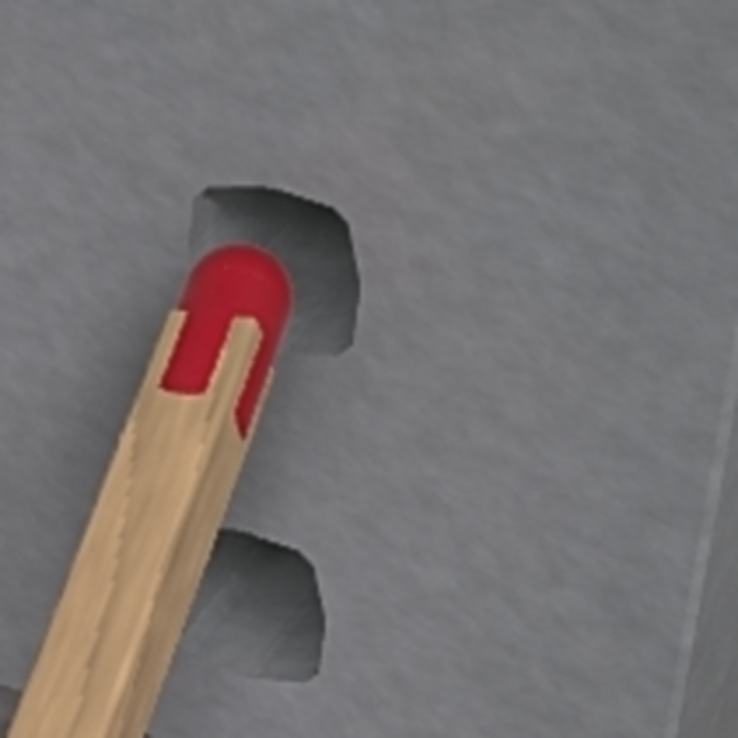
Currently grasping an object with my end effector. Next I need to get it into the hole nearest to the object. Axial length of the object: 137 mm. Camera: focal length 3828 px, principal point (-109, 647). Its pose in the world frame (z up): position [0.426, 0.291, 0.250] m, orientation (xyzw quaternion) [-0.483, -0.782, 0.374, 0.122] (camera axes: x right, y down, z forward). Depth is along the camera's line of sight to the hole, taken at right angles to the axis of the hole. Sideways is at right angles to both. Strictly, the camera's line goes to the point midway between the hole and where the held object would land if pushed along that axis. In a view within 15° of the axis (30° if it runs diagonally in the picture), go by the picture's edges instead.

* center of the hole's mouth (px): (273, 271)
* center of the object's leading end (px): (253, 255)
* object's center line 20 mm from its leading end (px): (162, 500)
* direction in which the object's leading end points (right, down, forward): [0.33, -0.83, 0.45]
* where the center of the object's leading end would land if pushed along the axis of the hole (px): (263, 245)

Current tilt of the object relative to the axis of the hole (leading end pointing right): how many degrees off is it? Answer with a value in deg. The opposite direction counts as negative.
-18

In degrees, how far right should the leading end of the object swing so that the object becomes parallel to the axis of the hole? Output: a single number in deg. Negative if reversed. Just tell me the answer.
18

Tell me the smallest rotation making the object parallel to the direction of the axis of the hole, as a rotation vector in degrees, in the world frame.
[2, -23, -5]

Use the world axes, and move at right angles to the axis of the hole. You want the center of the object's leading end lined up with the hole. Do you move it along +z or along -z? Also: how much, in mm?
1.8 mm -z

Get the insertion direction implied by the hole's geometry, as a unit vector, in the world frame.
[-0.98, -0.05, -0.20]

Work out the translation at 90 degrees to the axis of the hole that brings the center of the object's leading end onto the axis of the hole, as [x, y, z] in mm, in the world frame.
[0.3, 0.7, -1.8]

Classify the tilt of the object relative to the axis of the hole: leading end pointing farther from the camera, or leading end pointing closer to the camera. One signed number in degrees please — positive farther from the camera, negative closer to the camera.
-16

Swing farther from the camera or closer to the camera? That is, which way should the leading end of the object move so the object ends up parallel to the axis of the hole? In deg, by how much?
16 deg farther

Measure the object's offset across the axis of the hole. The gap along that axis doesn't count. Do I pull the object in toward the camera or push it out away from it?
Push it out away from the camera, 1.0 mm.
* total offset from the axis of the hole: 2.0 mm
